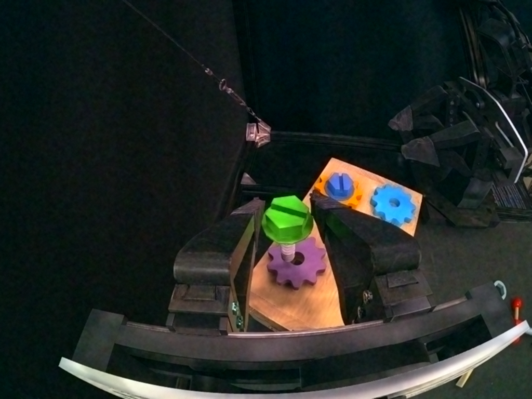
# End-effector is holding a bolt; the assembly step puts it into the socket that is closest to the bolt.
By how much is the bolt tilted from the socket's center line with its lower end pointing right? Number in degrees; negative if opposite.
0

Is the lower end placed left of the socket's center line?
yes

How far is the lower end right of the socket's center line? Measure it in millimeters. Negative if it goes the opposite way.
-8

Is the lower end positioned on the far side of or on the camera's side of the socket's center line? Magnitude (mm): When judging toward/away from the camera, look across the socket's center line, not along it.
camera's side, 5 mm

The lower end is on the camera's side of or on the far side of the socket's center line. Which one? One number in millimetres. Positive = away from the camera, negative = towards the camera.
-5

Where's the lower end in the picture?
[287, 256]

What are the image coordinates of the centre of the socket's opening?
[296, 258]

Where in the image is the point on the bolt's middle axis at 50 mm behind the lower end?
[287, 220]

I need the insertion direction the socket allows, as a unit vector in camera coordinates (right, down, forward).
[0.08, 0.63, 0.77]

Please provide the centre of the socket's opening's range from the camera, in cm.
21.1 cm

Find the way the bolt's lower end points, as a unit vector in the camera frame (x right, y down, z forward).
[0.08, 0.65, 0.75]

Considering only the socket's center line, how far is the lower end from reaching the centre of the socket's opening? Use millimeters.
15 mm

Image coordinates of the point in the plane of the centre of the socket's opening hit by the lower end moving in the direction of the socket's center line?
[287, 263]
